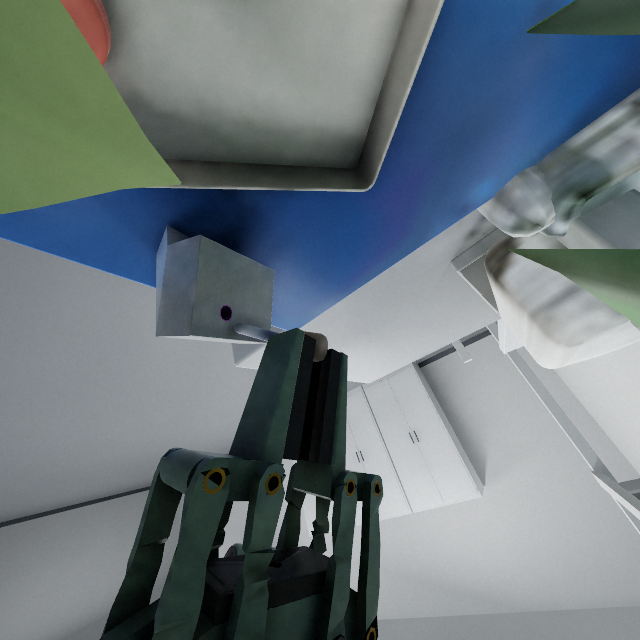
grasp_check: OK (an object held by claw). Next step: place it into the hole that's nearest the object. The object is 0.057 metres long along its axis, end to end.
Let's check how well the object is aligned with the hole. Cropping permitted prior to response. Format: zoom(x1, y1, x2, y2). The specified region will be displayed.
zoom(200, 280, 300, 380)
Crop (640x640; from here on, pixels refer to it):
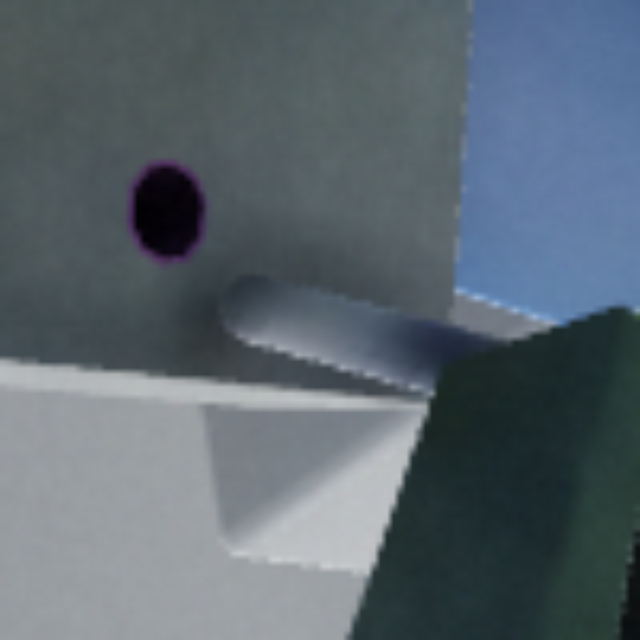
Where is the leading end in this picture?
(238, 304)
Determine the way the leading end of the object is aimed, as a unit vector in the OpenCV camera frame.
[-0.89, -0.15, 0.43]
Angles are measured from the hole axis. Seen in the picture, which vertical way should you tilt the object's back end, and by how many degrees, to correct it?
Up, 11°
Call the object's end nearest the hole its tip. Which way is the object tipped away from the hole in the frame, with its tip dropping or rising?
rising
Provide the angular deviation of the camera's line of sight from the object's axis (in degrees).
47
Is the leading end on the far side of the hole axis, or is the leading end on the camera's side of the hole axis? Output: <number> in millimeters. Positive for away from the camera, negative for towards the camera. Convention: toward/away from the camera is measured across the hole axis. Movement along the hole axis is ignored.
6.3
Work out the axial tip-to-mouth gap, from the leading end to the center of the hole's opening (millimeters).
1.0
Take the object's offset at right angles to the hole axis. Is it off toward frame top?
No
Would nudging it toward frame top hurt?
No
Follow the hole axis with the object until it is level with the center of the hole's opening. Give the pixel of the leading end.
(230, 305)
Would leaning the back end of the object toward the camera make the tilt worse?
No
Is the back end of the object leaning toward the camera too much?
No
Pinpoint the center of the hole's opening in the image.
(168, 212)
